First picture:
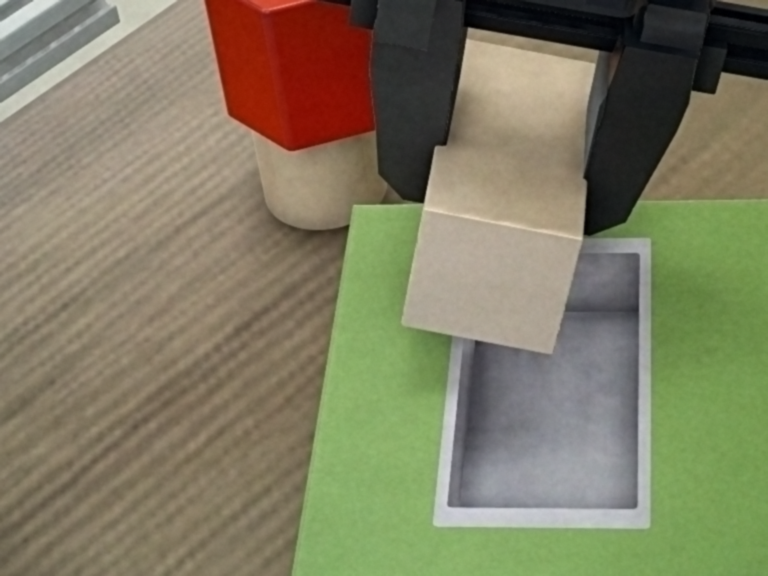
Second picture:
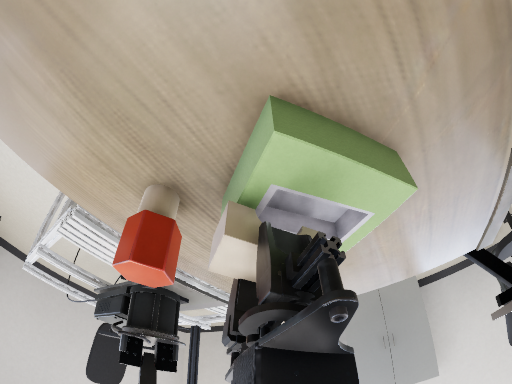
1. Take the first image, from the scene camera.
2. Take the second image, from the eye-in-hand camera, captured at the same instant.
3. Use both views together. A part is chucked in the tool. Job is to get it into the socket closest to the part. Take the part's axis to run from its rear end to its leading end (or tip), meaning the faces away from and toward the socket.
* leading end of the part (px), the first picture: (490, 245)
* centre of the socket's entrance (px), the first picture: (548, 372)
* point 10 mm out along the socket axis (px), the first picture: (546, 337)
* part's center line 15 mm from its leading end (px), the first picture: (503, 185)
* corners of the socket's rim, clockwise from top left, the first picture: (471, 254), (639, 252), (637, 509), (446, 507)
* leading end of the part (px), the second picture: (268, 234)
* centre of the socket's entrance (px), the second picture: (313, 219)
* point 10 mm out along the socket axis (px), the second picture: (315, 232)
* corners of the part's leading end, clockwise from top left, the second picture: (228, 199), (324, 232), (301, 262), (213, 235)
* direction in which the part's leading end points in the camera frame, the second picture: [0.01, -0.53, 0.85]
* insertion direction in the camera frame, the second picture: [-0.01, -0.73, 0.68]
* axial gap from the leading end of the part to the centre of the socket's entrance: 9.8 mm
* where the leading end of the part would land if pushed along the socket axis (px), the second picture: (268, 221)
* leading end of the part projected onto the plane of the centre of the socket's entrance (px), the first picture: (493, 279)
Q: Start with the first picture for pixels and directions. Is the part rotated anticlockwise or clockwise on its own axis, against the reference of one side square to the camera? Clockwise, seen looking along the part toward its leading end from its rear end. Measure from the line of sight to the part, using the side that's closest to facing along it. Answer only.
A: anticlockwise
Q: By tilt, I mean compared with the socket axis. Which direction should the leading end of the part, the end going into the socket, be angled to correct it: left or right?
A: right
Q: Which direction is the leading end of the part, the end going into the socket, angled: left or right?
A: left
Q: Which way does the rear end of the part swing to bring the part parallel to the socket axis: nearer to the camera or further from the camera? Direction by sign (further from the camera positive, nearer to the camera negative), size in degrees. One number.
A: -5
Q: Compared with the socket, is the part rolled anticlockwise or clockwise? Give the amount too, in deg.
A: clockwise, 2 deg
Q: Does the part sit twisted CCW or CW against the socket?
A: It sits twisted 2° CW.
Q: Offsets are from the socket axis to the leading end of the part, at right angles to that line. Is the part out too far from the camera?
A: Yes
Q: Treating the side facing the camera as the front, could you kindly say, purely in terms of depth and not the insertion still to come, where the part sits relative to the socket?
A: Behind it
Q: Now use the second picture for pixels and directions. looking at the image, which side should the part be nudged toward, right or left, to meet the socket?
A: right
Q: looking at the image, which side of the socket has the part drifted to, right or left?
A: left
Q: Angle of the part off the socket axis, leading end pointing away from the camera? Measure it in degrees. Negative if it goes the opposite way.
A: +15
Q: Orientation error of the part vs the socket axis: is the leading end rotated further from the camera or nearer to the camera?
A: further
